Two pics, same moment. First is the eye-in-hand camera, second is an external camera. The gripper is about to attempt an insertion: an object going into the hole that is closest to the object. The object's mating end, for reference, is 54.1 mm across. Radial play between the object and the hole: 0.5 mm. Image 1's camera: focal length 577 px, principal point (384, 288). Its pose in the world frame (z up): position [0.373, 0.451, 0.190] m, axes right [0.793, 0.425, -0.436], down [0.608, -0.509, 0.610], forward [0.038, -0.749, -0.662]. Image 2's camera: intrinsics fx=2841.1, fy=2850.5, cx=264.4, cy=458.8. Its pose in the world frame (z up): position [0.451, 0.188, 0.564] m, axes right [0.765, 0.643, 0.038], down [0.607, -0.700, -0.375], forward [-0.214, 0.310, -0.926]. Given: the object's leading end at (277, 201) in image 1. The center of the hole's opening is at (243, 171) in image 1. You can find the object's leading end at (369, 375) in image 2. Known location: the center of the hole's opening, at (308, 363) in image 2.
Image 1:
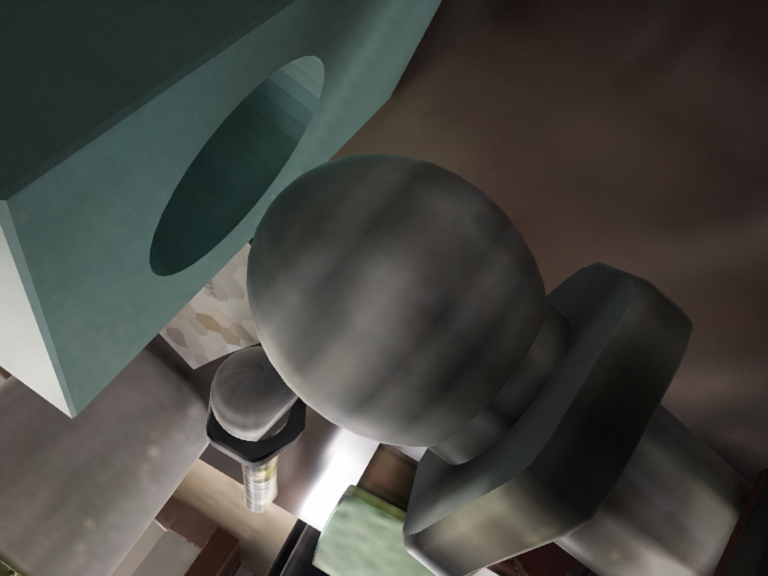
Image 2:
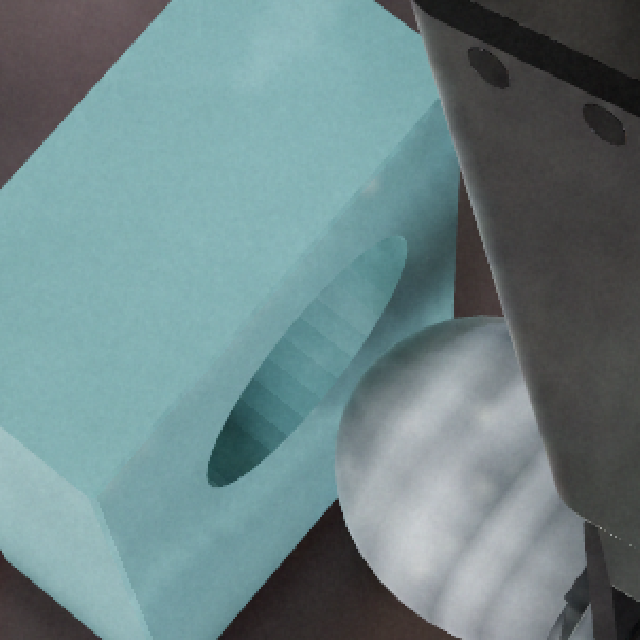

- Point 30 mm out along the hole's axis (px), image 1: (357, 259)
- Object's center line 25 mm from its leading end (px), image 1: (374, 280)
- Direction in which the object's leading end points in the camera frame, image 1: [-0.77, -0.64, -0.03]
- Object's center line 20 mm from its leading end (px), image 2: (457, 444)
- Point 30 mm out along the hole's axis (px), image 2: (440, 466)
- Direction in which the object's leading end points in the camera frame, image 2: [-0.76, -0.61, 0.25]
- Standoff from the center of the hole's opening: 10 mm
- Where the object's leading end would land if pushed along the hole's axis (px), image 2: (322, 339)
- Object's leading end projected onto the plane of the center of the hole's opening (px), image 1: (235, 169)
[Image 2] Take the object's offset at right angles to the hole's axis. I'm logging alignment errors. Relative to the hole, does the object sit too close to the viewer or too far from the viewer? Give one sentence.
It sits too close to the viewer.
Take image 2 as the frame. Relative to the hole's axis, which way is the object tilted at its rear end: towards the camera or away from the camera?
Towards
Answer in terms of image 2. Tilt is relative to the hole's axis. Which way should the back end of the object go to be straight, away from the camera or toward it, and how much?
Away from the camera, 2.1 degrees.
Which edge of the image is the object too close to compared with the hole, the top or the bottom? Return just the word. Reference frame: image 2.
top
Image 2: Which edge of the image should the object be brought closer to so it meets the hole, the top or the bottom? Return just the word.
bottom
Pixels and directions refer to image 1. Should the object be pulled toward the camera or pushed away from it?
pushed
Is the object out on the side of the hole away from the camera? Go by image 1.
No
